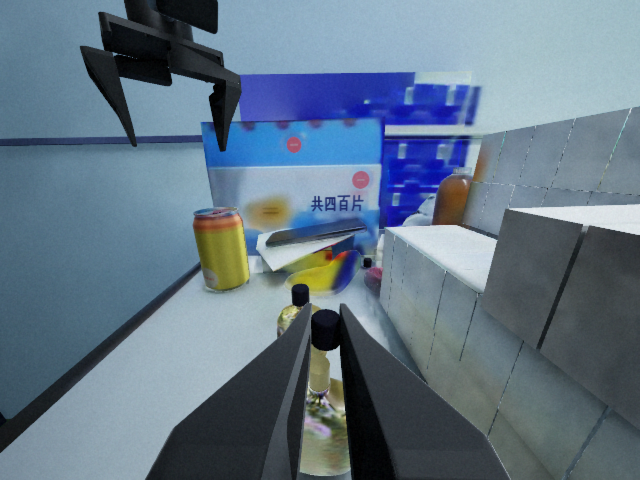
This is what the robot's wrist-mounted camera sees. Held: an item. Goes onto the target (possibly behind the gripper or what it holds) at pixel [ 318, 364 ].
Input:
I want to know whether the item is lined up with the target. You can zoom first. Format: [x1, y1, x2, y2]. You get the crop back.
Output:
[270, 300, 370, 400]
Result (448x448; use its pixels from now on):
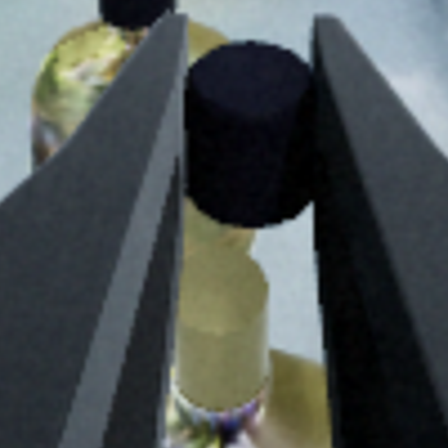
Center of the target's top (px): [218, 288]
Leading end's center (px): [250, 183]
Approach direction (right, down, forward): [0.02, 0.95, 0.32]
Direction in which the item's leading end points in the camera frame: [0.00, 0.97, 0.24]
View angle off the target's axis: 41.4°
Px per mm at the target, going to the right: 8.7
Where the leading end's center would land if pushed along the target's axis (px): [251, 269]
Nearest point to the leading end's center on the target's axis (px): [216, 200]

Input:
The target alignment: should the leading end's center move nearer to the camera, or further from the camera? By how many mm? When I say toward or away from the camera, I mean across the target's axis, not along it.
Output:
2.4 mm nearer

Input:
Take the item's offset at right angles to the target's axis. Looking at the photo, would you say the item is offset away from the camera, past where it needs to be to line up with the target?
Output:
Yes

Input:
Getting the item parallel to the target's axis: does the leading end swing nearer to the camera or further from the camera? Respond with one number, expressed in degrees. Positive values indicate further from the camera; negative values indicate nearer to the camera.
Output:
4.5

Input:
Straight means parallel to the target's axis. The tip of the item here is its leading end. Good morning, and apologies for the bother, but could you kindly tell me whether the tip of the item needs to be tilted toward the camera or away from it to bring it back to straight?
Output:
Away
